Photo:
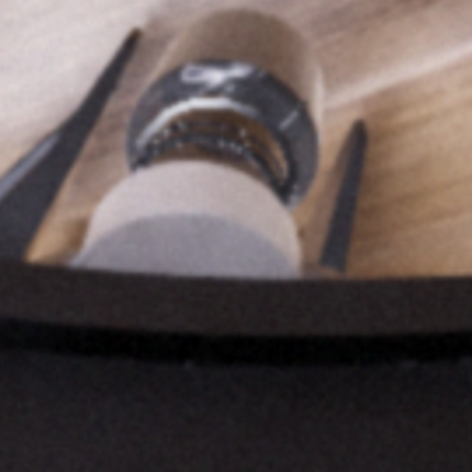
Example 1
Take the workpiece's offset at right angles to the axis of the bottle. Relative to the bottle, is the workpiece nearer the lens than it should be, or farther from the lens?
Nearer
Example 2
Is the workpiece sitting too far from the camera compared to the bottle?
No
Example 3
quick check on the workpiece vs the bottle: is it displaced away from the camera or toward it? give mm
toward the camera, 6.2 mm
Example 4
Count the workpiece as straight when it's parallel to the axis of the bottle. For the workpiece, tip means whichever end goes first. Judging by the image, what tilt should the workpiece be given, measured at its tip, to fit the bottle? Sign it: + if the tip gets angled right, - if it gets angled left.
5°
